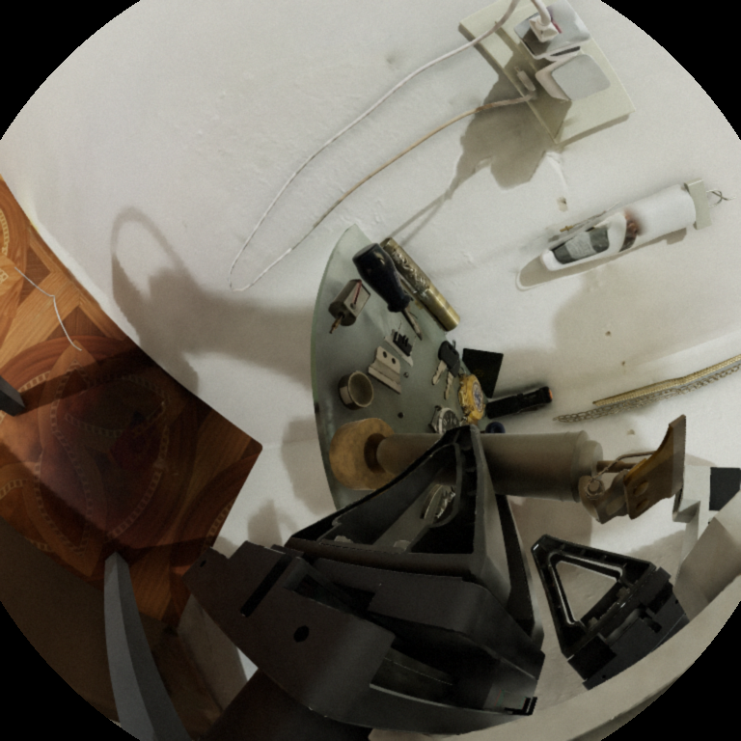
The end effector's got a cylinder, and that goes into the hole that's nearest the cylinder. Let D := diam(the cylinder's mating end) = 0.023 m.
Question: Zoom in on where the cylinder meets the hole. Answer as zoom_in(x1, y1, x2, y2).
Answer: zoom_in(330, 390, 430, 490)
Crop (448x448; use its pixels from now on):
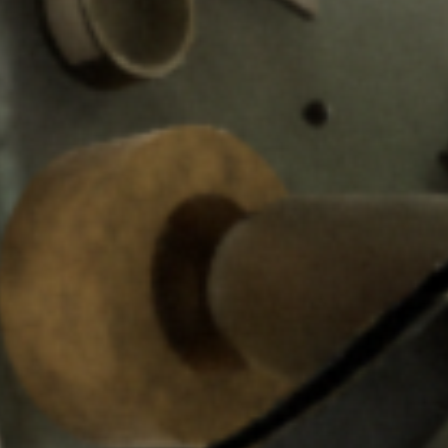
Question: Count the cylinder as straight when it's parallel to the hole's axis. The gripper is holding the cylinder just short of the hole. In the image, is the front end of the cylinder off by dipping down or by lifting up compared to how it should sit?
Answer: up
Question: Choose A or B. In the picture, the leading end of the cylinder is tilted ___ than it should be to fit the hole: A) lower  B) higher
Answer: B
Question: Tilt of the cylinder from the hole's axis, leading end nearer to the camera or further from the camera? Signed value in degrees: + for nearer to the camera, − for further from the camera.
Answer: -16
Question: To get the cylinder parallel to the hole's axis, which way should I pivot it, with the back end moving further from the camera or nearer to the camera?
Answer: Further
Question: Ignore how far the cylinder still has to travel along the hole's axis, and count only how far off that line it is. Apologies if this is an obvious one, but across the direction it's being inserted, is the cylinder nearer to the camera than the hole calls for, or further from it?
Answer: further
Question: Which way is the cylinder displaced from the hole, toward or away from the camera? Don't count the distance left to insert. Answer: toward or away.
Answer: away
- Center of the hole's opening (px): [216, 285]
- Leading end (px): [269, 283]
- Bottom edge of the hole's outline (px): [227, 377]
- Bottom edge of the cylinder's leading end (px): [272, 358]
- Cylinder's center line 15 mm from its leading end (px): [345, 293]
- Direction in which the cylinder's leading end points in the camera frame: [-0.53, 0.15, 0.83]
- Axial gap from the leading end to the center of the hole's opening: 6.2 mm
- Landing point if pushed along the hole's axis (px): [232, 288]
